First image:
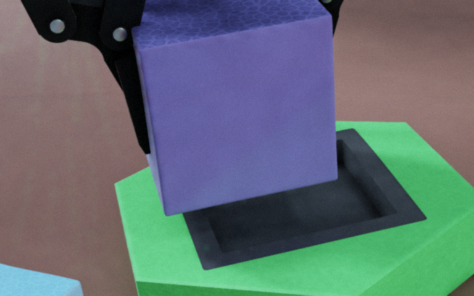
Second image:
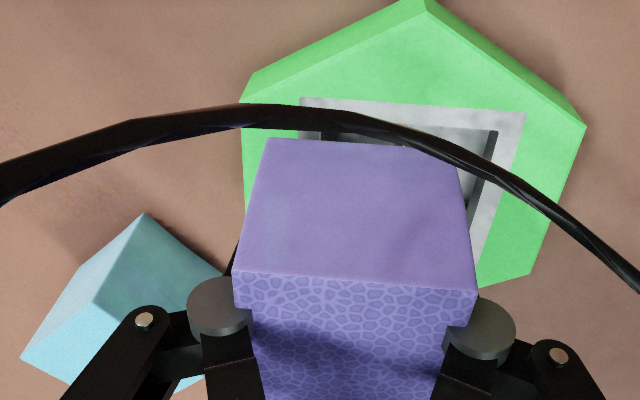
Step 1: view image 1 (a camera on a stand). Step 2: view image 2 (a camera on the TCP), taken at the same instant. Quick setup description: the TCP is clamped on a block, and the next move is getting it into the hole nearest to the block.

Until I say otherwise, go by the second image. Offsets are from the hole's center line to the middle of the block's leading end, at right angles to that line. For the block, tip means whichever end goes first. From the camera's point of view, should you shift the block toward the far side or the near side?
The far side

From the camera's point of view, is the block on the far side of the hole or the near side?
The near side

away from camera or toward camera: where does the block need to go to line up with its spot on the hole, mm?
away from camera, 5.1 mm

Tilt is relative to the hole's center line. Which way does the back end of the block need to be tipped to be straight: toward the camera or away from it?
The back end needs to be tipped toward the camera.

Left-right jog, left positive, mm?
-17.2 mm

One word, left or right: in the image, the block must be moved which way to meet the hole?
right

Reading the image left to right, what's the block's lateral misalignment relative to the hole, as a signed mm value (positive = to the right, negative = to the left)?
-17.2 mm
